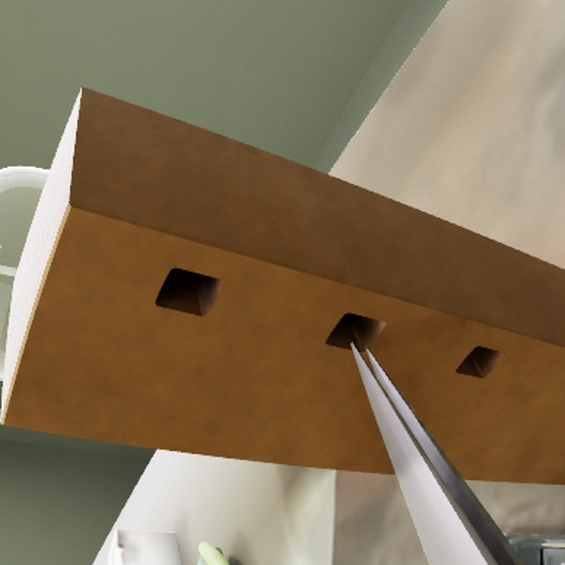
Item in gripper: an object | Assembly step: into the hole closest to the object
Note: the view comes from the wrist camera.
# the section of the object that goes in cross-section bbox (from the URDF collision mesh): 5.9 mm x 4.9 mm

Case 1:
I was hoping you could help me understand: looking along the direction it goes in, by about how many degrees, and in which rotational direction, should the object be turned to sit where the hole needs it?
10° counterclockwise

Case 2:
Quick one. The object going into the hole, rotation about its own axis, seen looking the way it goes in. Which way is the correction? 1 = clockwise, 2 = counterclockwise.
2

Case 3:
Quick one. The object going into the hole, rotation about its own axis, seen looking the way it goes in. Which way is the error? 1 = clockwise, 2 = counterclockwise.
1

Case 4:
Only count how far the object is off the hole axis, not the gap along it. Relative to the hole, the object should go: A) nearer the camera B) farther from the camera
A

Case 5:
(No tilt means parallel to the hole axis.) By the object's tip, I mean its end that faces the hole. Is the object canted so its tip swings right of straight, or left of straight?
Left

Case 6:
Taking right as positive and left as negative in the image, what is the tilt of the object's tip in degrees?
-3°

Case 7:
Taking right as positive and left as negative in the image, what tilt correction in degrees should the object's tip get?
3°
